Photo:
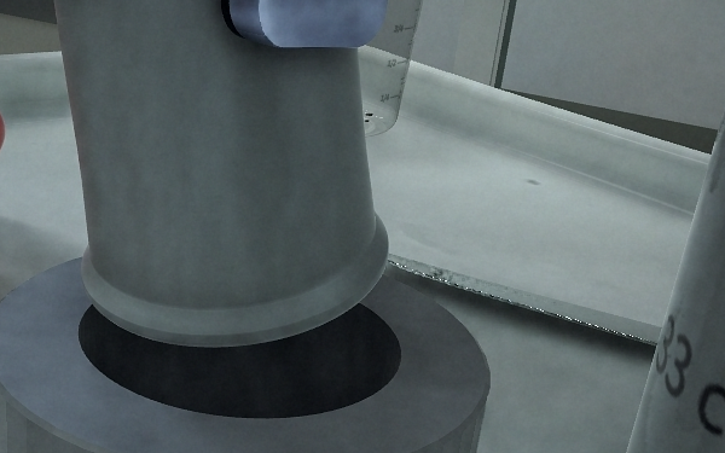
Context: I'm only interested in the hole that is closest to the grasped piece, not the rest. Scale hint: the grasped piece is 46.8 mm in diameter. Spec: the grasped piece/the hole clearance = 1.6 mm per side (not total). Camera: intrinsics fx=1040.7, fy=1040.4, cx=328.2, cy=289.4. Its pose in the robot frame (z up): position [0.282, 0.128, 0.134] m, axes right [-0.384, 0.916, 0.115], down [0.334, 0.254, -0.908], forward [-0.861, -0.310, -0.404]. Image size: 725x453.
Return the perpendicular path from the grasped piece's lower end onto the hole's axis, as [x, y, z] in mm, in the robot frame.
[1.9, 3.0, 0.0]
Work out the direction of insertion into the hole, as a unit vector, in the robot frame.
[0.00, 0.00, -1.00]
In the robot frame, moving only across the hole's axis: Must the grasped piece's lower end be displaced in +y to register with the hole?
Yes
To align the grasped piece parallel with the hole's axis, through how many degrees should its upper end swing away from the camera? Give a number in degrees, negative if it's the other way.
9
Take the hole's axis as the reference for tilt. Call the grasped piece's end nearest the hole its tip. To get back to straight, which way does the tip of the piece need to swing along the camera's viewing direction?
Toward the camera
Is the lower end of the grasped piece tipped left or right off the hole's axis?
Right
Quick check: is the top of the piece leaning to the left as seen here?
Yes.
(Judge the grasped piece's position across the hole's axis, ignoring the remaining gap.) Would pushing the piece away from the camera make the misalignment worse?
Yes
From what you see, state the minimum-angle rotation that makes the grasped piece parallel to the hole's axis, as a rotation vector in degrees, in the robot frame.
[-5, -12, 0]
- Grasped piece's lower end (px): (237, 259)
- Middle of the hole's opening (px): (242, 334)
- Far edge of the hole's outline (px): (247, 270)
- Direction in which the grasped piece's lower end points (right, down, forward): [0.05, 0.84, 0.55]
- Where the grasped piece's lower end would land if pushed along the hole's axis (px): (231, 324)
